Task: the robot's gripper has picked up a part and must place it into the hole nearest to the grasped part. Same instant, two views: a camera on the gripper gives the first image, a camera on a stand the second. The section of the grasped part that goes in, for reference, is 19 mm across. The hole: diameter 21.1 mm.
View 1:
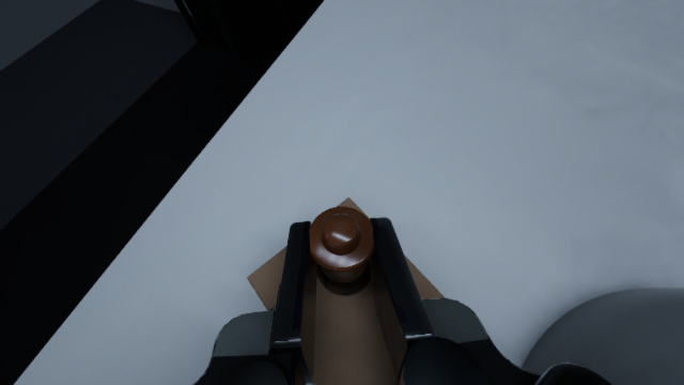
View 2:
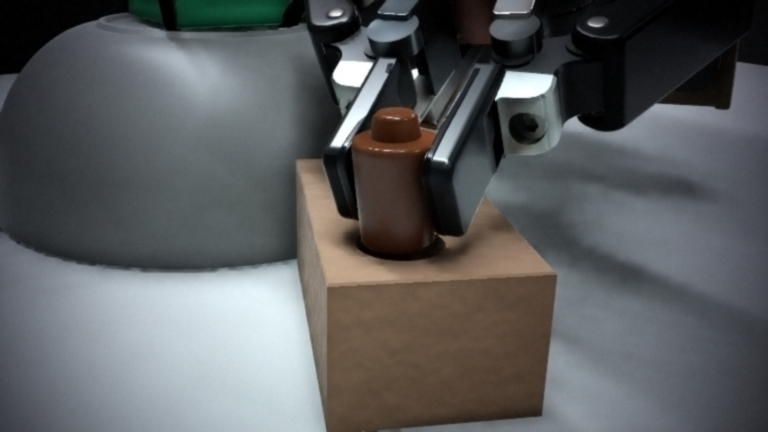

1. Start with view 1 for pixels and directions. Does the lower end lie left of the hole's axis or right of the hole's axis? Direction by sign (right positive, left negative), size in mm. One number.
-0.4
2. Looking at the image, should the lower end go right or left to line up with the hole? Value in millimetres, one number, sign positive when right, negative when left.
0.4
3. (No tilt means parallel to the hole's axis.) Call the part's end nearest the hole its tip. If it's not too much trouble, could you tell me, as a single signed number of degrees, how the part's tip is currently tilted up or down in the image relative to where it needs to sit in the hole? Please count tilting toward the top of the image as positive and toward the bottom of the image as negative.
-3°
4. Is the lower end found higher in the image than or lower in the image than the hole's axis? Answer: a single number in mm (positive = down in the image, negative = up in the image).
-1.9
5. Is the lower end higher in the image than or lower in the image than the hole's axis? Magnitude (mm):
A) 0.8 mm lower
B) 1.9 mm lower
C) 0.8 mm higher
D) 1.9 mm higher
D
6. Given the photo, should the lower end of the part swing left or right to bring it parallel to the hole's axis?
right
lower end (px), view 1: [343, 258]
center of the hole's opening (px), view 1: [344, 265]
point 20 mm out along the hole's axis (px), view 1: [341, 252]
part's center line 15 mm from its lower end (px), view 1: [342, 246]
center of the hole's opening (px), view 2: [400, 243]
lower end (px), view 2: [397, 238]
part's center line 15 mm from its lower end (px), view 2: [396, 177]
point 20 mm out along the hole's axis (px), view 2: [403, 160]
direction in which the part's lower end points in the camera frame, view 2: [0.03, 0.93, 0.37]
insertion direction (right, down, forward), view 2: [-0.02, 0.94, 0.35]
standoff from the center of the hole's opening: 1.7 mm
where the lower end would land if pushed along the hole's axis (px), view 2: [397, 246]
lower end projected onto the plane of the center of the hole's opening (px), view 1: [343, 259]
